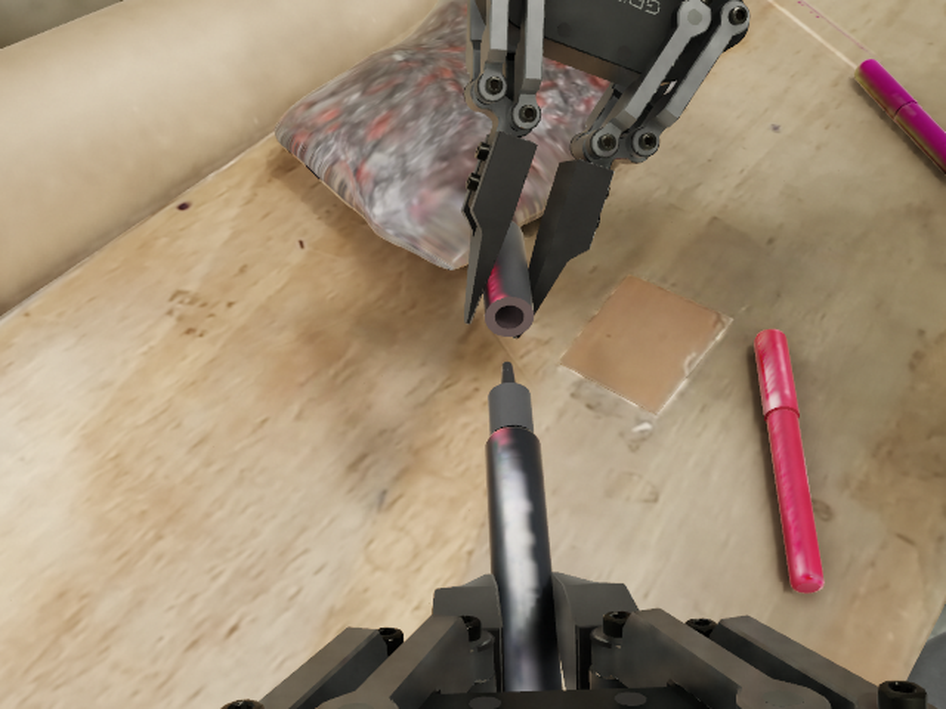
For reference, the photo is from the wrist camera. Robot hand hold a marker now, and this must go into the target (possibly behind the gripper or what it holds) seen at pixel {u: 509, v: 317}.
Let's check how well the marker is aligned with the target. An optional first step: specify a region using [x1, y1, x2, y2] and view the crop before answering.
[400, 250, 620, 470]
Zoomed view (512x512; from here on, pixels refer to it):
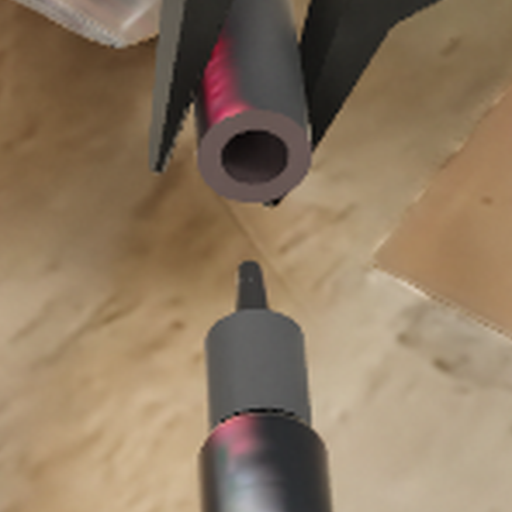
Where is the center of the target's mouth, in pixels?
(254, 157)
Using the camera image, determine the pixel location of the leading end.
(249, 267)
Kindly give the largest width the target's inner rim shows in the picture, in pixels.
69 px
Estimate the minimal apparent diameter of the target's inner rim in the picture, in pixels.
54 px
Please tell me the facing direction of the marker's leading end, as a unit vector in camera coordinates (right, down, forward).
[-0.02, -0.71, 0.71]
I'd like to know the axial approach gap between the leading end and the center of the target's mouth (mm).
32 mm
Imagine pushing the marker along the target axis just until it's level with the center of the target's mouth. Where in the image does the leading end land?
(235, 115)
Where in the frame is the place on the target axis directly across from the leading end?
(270, 310)
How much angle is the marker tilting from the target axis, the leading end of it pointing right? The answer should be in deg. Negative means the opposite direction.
+1
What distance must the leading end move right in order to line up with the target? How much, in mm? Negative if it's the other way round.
+2
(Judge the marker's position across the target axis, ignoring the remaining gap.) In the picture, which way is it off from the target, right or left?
left
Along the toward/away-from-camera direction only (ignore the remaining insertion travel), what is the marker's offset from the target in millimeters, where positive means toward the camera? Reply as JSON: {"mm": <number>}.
{"mm": 7}
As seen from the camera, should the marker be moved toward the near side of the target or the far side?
far
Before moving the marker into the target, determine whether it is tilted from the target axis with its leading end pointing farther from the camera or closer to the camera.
Closer
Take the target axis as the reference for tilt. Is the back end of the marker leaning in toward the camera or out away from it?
away
